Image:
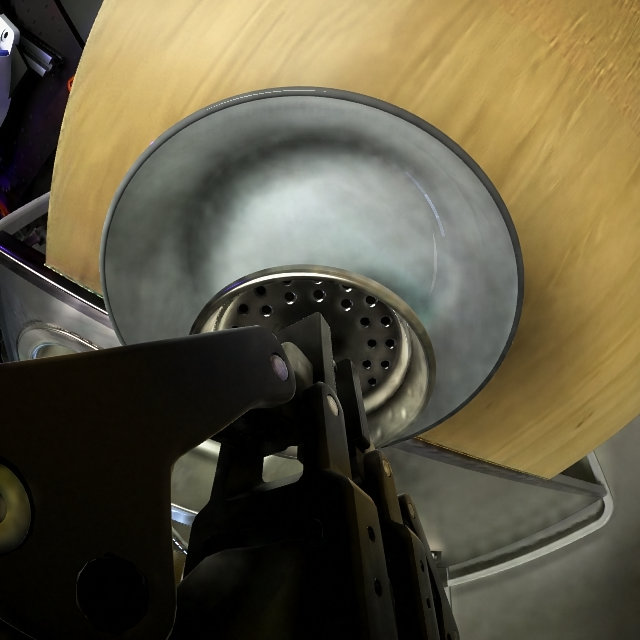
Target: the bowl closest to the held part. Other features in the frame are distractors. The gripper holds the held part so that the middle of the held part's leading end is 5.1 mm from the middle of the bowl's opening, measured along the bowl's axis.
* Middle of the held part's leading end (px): (312, 346)
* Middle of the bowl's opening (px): (301, 339)

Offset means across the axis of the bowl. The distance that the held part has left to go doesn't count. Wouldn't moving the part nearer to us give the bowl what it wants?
No

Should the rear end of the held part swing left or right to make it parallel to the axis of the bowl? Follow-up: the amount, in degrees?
Left, 1°
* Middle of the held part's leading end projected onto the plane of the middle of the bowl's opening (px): (313, 337)

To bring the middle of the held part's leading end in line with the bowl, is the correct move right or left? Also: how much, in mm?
Left, 4.4 mm

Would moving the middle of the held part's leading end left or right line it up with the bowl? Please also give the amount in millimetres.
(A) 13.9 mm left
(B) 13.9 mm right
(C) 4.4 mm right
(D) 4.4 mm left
D
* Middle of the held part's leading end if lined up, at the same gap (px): (299, 348)

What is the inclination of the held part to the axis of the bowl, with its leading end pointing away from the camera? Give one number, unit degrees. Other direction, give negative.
5
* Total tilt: 5°
